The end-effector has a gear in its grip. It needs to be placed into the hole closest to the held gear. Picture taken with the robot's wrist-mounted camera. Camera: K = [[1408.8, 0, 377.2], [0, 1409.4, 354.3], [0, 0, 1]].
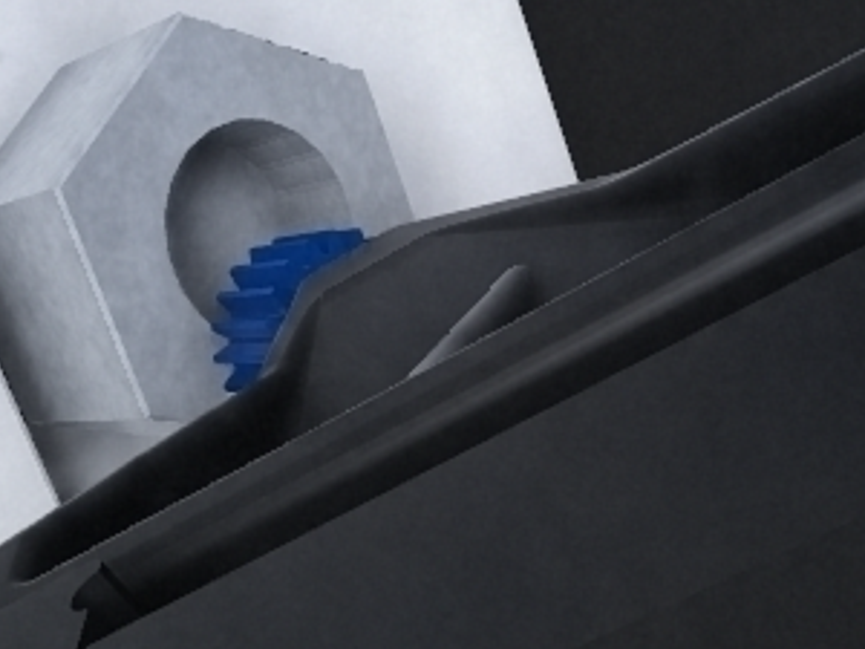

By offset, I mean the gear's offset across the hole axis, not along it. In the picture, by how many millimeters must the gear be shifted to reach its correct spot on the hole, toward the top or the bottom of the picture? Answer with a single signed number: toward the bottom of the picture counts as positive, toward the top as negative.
-11.9 mm
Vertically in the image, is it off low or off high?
Low
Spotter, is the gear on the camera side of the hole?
No
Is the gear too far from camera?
Yes
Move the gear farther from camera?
No
